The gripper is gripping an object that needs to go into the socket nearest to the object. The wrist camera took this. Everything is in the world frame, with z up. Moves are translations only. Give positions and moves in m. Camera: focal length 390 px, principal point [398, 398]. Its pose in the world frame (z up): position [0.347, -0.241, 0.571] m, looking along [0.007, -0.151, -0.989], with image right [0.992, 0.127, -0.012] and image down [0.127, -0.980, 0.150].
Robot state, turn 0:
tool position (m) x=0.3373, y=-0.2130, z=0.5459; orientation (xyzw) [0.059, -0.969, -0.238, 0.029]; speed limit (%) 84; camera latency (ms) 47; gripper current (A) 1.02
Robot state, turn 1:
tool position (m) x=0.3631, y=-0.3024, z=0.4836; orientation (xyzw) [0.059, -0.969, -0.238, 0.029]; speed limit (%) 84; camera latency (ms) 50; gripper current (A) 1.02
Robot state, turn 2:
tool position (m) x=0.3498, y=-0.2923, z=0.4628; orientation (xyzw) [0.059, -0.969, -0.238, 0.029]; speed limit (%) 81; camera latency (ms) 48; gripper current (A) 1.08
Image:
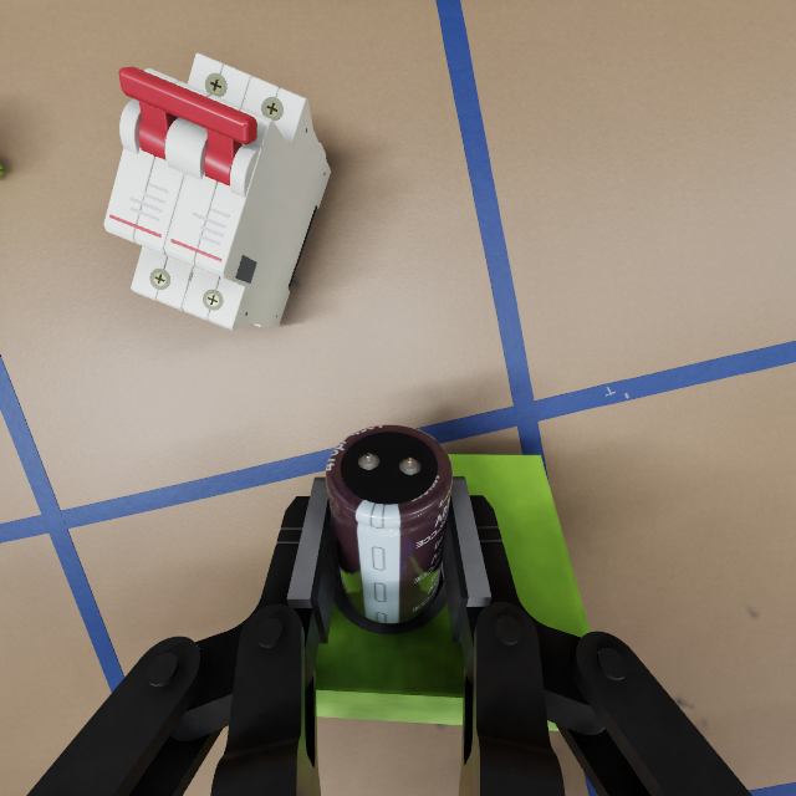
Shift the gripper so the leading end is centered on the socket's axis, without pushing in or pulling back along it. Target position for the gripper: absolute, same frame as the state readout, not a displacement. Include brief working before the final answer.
Now at x=0.3498, y=-0.2923, z=0.4628
Move by x=-0.0002, y=0.0026, z=-0.0039
x: 0.3498 - 0.0002 = 0.3496
y: -0.2923 + 0.0026 = -0.2897
z: 0.4628 - 0.0039 = 0.4589
Answer: x=0.3496, y=-0.2897, z=0.4589
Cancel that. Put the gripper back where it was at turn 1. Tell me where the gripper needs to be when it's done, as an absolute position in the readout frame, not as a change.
x=0.3631, y=-0.3024, z=0.4836
